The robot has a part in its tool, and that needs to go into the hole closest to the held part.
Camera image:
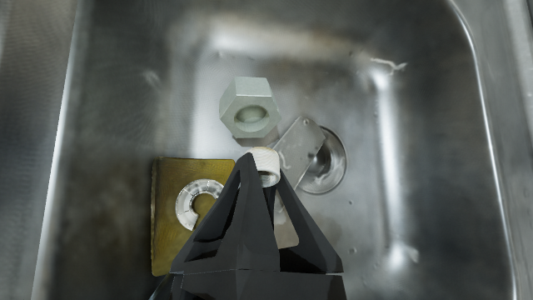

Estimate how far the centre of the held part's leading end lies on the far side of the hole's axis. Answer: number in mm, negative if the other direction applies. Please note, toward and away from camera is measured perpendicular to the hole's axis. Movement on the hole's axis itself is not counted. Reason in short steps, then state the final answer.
Leading end at (261, 157), hole at (251, 119)
Gap along the axis ≈ 37.5 mm
Pushed straight in, it lands at (255, 126)
Its miss has a component of 7.1 px away from the camera
Scale that way ≈ 0.8 px/mm
Offset = 7.1 / 0.8 = 8.9 mm
=> 8.9
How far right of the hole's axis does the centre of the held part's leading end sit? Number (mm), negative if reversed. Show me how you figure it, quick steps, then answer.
Leading end at (261, 157), hole at (251, 119)
Gap along the axis ≈ 37.5 mm
Pushed straight in, it lands at (255, 126)
Its miss has a component of 2.6 px right
Scale that way ≈ 1.08 px/mm
Offset = 2.6 / 1.08 = 2.4 mm
=> 2.4
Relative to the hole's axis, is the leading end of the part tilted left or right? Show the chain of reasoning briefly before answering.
Leading end at (261, 157)
20 mm back along its center line: (260, 179)
If it were straight, that would be at (264, 178)
The difference has a component of 4.1 px left
At about 1.33 px/mm, that's 4.1 / 1.33 = 3.1 mm
Its tail end leans asin(3.1 / 20) = 9° that way, so its leading end points right
=> right
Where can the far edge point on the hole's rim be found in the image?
(254, 131)
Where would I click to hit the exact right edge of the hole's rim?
(269, 116)
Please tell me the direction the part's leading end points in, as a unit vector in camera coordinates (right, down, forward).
[0.00, -0.79, 0.61]
